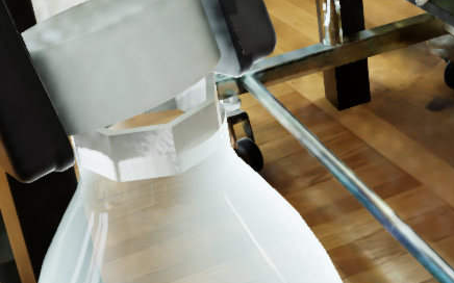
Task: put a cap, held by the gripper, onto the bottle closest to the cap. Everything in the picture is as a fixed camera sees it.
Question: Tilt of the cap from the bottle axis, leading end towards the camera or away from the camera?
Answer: Towards
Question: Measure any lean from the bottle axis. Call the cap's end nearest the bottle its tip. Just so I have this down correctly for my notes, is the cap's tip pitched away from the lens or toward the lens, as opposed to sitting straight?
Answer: Toward
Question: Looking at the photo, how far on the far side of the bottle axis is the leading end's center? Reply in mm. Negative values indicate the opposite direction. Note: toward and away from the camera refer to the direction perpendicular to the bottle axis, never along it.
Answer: -15
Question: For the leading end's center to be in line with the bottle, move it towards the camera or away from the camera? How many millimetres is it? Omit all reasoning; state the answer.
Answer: Away, 15 mm
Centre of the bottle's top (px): [142, 96]
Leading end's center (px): [123, 91]
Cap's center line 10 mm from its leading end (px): [96, 27]
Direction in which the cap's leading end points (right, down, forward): [0.37, 0.90, 0.24]
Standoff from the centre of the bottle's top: 9 mm
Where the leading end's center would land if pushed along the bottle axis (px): [134, 145]
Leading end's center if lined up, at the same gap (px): [132, 46]
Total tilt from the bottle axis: 14.8°
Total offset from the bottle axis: 16 mm
